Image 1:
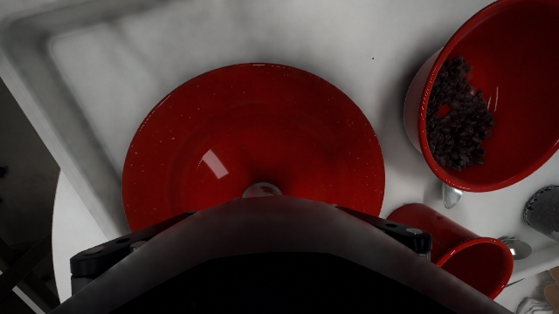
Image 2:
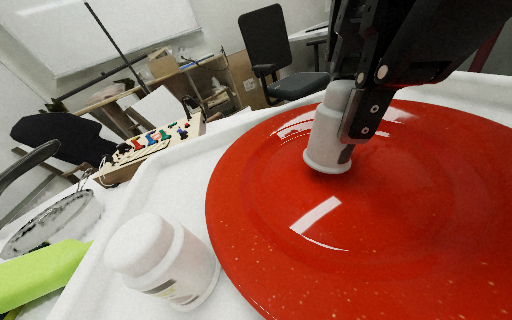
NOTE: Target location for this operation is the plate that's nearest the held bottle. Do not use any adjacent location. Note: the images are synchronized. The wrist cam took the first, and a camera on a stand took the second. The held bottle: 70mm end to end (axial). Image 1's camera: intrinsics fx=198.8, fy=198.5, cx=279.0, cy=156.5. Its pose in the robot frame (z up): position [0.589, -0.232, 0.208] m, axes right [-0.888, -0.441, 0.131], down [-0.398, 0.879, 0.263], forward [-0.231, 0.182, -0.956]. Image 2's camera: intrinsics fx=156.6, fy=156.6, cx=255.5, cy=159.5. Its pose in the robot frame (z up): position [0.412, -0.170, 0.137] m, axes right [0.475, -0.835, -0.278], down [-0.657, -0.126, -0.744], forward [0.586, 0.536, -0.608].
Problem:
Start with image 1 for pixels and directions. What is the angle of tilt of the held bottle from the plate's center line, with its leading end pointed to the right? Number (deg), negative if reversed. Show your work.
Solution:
Leading end at [262, 204]
10 mm back along its center line: [262, 206]
If it were straight, that would be at [263, 209]
The difference has a component of 0.1 px to the left
At about 1.03 px/mm, that's 0.1 / 1.03 = 0.1 mm
Its rear end leans asin(0.1 / 10) = 1° that way, so its leading end points to the right
So: 1

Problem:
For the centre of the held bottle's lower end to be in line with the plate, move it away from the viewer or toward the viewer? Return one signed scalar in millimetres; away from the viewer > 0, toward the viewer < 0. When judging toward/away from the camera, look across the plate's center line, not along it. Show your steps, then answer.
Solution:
Image 1: leading end at [262, 204], plate at [264, 198]
Image 2: leading end at [325, 159], plate at [329, 164]
Let g be the gap along the axis, d the offset away from image 1's camera, and s the offset to the right in image 1
s ≈ -2.5 mm
In image 1 it looks 5.5 mm out along the axis: 0.46 g + 0.89 d + 0.01 s = 5.5
In image 2 it looks 5.1 mm out along the axis: 0.73 g - 0.25 d - 0.64 s = 5.1
Solving: g = 5.9 mm, d = 3.2 mm
So: -3.2

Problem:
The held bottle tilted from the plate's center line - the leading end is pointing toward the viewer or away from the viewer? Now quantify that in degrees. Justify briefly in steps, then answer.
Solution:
If it were straight, the held bottle would be seen about 29° from end-on
It's seen about 14° from end-on
Its rear end leans 29 - 14 = 15° toward the viewer, so its leading end points away from the viewer
So: 15° away
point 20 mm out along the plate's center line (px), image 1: [265, 207]
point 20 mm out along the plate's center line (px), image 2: [329, 148]
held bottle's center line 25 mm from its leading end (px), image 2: [332, 137]
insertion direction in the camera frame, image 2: [0.28, 0.74, 0.61]
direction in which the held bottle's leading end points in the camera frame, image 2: [0.02, 0.78, 0.62]
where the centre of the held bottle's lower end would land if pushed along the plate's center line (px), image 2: [325, 163]
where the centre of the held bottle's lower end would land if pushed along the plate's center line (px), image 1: [262, 201]

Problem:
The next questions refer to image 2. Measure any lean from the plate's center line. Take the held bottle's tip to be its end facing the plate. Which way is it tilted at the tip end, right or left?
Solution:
left

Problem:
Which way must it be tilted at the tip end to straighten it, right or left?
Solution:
right
